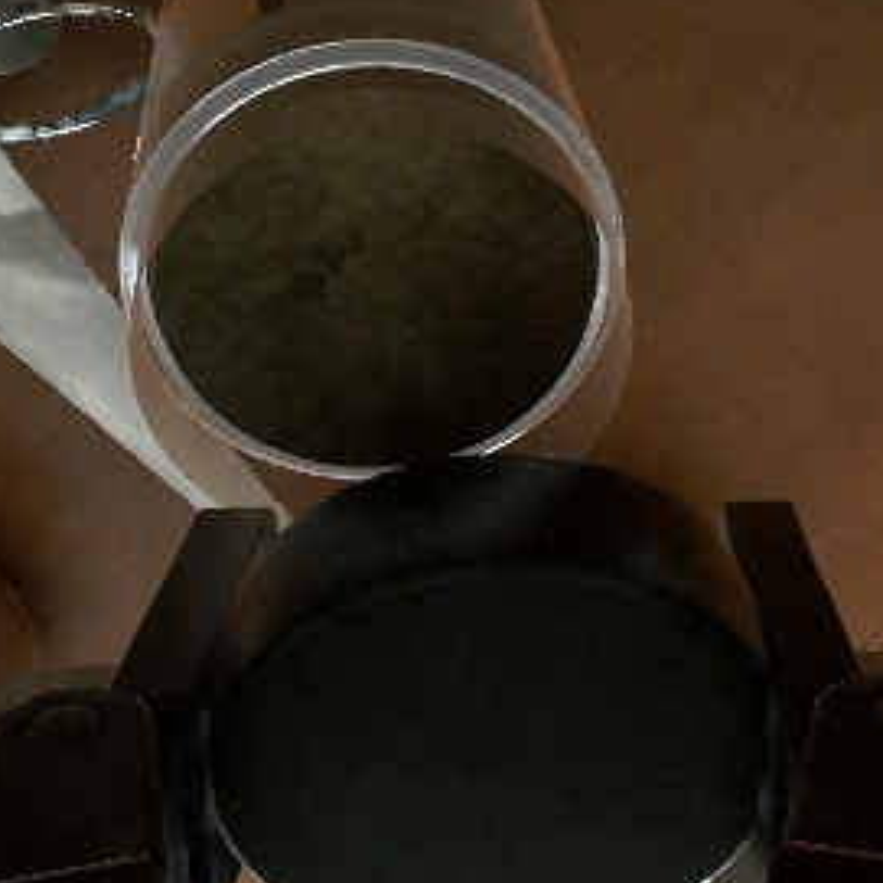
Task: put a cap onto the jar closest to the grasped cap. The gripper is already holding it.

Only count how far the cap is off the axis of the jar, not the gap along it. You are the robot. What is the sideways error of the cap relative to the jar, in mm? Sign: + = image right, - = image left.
+5 mm

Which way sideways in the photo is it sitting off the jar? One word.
right

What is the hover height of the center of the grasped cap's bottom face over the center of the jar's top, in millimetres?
21

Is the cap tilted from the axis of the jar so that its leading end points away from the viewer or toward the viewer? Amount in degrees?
0.7 deg away

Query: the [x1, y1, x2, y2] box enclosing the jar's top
[153, 86, 595, 468]

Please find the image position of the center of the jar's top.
(380, 293)

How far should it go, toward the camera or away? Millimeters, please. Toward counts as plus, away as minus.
+25 mm

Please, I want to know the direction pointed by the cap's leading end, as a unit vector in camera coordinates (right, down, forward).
[-0.07, -0.57, 0.82]

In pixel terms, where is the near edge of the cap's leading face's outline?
(466, 451)

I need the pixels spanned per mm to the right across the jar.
11.9

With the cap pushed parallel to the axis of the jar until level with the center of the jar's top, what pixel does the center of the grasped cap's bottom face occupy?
(467, 509)

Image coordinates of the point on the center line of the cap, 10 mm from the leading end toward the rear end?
(497, 757)

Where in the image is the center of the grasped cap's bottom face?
(492, 665)
